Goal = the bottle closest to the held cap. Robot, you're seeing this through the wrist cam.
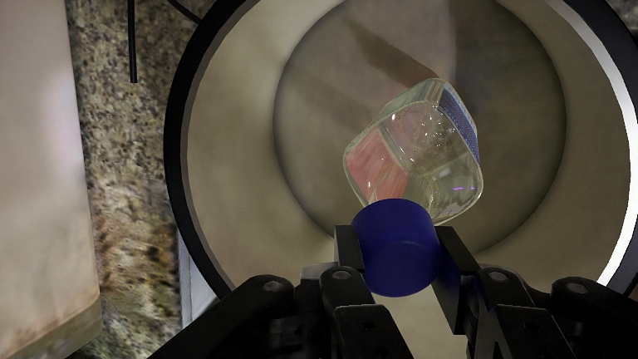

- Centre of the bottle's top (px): (398, 207)
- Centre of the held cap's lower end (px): (390, 232)
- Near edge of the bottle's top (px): (408, 180)
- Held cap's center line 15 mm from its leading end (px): (397, 260)
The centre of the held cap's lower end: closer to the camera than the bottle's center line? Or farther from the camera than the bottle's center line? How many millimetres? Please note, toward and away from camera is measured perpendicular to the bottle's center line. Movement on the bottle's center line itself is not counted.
0.2 mm closer
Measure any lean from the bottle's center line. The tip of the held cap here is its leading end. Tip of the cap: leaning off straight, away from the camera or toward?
Toward
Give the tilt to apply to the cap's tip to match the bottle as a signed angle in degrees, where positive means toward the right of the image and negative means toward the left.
+20°
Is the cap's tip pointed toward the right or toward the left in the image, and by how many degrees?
Toward the left, 20°
